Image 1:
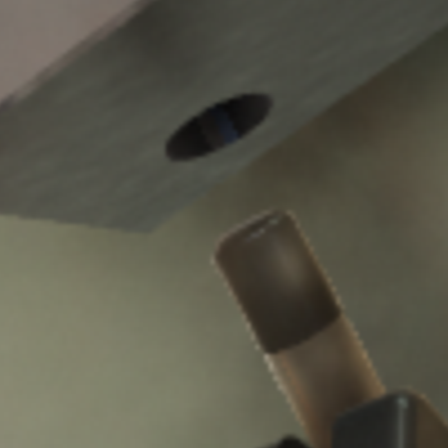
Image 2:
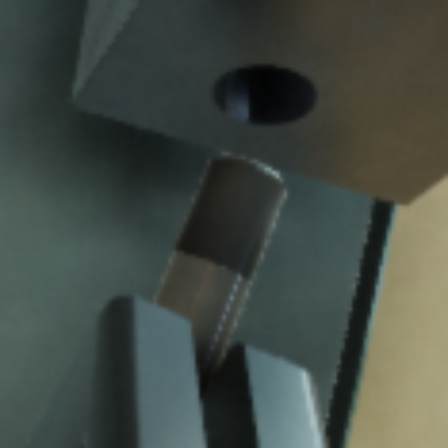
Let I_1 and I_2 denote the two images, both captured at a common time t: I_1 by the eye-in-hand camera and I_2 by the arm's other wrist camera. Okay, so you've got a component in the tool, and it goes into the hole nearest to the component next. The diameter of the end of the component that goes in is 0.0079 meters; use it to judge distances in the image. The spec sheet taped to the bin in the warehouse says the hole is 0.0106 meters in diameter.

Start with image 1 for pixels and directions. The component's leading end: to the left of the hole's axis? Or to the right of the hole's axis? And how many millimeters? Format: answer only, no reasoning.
Left, 1.8 mm

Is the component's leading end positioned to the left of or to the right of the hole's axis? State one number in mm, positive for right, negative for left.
-1.8

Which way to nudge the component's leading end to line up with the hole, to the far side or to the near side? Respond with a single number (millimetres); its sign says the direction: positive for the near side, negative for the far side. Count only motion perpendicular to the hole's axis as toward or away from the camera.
-0.3

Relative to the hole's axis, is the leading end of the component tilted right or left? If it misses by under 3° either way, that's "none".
none

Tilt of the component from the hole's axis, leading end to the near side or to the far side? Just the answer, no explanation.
Near side

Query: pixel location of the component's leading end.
(247, 225)

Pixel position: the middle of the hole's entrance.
(219, 127)

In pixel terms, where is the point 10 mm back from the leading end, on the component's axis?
(300, 327)

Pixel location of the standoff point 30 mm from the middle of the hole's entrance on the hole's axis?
(379, 432)

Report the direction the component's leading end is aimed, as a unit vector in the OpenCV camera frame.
[-0.46, -0.89, -0.04]

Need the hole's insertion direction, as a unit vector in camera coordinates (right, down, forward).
[-0.46, -0.80, 0.39]

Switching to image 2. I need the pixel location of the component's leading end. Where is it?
(250, 166)

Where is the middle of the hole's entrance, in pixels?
(264, 96)

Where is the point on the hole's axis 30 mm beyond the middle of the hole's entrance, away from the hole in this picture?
(252, 383)

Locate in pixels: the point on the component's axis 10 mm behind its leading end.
(213, 264)

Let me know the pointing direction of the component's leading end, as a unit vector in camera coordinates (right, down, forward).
[0.38, -0.89, 0.26]

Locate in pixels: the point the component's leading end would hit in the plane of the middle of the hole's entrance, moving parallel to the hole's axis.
(254, 87)

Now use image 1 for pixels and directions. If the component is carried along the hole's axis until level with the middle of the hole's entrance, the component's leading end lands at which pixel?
(200, 135)

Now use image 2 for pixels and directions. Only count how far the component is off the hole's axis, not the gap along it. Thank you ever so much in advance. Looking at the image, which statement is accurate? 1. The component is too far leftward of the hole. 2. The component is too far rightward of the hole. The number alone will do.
1

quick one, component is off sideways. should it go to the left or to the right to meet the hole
to the right
